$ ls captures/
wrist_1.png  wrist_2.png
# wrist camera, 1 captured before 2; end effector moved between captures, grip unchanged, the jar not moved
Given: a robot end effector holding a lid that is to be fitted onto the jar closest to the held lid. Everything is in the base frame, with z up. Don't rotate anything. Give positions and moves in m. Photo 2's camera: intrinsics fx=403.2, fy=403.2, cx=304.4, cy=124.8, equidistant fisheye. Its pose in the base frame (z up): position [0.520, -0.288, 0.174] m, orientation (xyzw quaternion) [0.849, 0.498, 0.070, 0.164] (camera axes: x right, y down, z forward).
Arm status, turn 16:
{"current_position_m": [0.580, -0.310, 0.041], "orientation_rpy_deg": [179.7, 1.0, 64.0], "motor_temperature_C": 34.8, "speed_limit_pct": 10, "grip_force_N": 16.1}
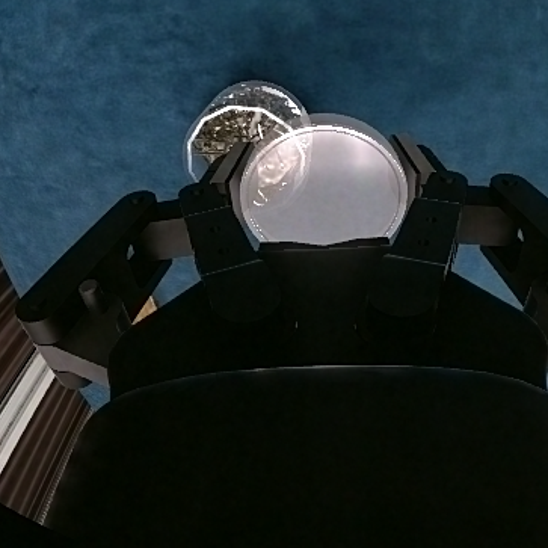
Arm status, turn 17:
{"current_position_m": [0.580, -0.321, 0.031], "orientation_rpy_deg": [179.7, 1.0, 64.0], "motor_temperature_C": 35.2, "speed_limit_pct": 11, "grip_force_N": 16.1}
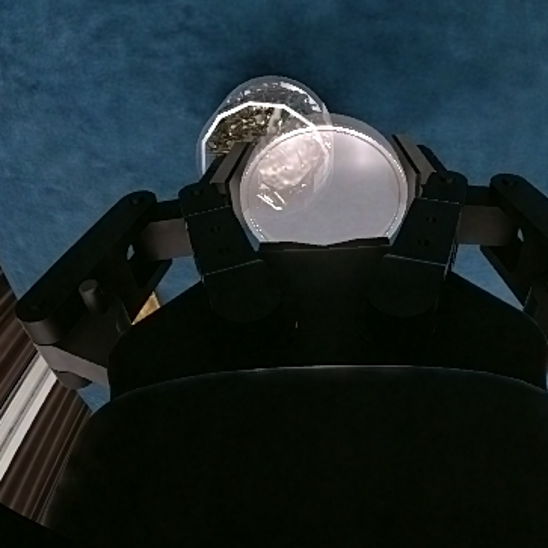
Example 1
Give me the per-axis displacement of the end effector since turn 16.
[0.000, -0.011, -0.010]

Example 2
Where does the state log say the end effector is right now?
[0.580, -0.321, 0.031]

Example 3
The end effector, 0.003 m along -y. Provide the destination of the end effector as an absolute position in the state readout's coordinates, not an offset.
[0.580, -0.324, 0.031]

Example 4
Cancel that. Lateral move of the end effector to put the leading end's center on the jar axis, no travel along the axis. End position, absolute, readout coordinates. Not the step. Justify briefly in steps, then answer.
Now at [0.580, -0.321, 0.031]
Move by [-0.014, -0.019, 0.000]
x: 0.580 - 0.014 = 0.566
y: -0.321 - 0.019 = -0.340
z: 0.031 + 0.000 = 0.031
So: [0.566, -0.340, 0.031]
